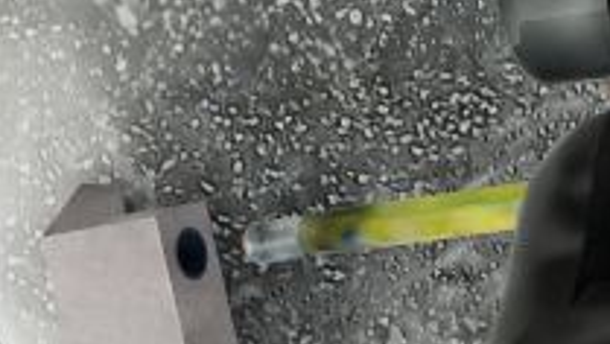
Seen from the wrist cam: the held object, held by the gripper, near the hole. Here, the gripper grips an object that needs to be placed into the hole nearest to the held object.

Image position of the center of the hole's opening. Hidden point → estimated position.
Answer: [192, 253]
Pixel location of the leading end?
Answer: [251, 245]
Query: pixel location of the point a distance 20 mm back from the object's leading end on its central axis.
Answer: [353, 231]
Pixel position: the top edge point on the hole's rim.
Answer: [188, 230]
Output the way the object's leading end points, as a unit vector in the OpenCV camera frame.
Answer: [-0.95, 0.15, 0.26]
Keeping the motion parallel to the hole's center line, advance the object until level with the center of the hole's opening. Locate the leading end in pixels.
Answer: [174, 258]
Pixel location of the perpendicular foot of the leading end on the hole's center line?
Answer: [267, 241]
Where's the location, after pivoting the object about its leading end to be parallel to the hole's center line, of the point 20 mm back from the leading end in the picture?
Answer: [351, 228]
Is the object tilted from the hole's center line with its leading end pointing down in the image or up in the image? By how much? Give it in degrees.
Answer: 1° up
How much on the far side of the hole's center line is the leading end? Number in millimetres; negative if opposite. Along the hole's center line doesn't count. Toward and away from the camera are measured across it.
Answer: -5.5
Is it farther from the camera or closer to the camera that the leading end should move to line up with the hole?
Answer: Farther
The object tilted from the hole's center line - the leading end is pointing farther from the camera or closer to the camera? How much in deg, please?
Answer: 2° closer
